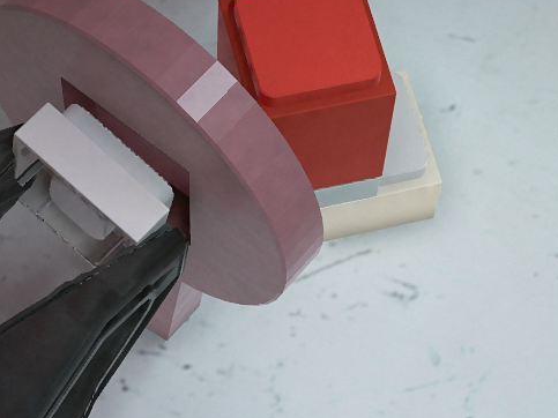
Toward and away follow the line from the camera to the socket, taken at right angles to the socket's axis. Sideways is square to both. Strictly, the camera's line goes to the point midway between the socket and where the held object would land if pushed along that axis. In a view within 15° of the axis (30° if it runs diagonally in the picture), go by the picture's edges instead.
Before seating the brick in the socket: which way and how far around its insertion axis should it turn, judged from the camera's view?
counterclockwise 10°
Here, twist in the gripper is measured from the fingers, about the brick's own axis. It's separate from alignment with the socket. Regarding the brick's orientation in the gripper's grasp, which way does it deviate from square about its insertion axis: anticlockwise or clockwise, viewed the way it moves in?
Clockwise
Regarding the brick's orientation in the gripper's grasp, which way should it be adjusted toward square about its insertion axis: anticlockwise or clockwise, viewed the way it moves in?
Anticlockwise
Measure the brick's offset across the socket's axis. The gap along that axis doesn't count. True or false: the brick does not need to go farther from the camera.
False
